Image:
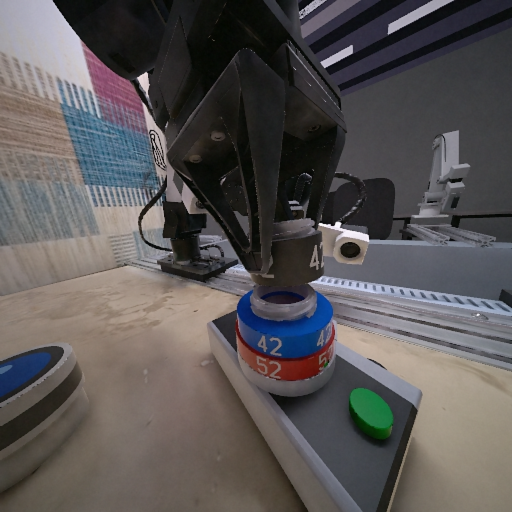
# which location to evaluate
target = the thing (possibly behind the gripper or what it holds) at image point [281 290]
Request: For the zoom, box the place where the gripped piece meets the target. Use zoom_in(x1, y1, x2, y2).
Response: zoom_in(230, 200, 370, 340)
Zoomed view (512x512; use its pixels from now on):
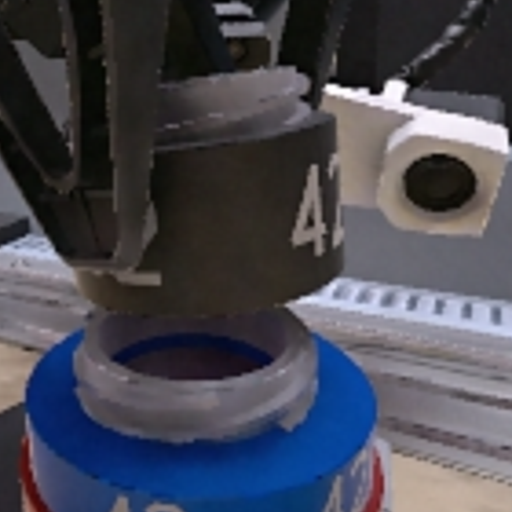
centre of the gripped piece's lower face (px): (204, 266)
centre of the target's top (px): (189, 330)
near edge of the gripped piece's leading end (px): (207, 319)
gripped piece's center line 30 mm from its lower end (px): (186, 109)
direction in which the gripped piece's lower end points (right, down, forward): [0.14, 0.97, 0.20]
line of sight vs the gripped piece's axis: 71°
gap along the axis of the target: 7.2 mm
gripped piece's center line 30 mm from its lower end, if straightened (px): (200, 109)
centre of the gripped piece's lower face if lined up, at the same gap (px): (188, 292)
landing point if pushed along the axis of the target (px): (205, 301)

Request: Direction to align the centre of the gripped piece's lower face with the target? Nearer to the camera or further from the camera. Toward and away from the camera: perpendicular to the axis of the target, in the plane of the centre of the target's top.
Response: nearer

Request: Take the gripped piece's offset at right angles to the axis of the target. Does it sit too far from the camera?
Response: Yes.

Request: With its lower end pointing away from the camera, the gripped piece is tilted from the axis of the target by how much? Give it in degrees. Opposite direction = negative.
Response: -2

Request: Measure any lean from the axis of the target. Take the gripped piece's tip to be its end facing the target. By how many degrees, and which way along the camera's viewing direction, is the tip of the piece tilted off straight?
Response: 2° toward the camera
